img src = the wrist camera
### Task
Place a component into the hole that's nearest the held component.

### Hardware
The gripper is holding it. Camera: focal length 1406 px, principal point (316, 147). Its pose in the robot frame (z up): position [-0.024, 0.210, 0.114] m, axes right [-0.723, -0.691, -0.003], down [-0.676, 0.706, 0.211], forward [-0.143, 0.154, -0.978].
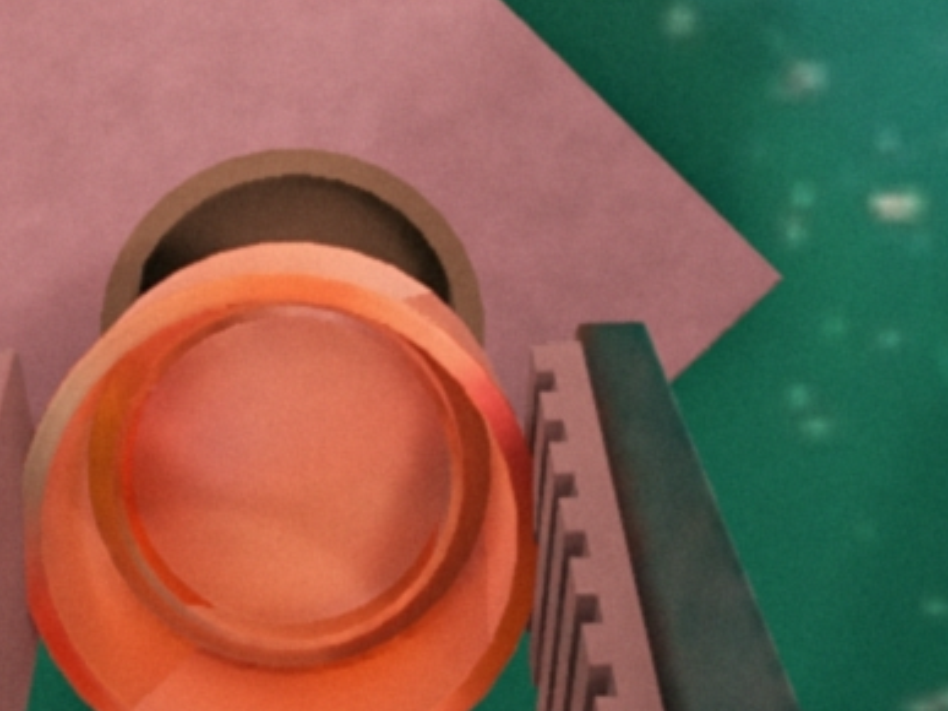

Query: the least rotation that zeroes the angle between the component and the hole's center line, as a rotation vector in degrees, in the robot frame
[-7, -6, 0]

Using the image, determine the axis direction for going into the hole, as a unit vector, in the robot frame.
[0.00, 0.00, -1.00]

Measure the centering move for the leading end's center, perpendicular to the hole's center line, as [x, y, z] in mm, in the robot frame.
[-3.3, 4.4, 0.0]

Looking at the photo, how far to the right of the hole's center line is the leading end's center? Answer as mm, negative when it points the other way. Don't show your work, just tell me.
0.4

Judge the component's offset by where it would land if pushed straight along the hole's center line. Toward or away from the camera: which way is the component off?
Toward the camera

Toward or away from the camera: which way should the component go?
Away from the camera

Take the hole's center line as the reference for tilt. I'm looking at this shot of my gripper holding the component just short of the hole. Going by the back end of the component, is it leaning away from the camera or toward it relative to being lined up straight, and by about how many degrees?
Toward the camera, 9°
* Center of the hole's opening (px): (292, 335)
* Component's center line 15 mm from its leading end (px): (285, 531)
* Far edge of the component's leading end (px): (277, 681)
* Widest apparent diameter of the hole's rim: 332 px
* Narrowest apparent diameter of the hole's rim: 312 px
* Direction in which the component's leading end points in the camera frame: [0.00, -0.06, 1.00]
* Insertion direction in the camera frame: [0.00, -0.21, 0.98]
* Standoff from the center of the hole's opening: 42.3 mm
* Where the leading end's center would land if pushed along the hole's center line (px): (298, 283)
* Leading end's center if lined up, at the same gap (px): (280, 533)
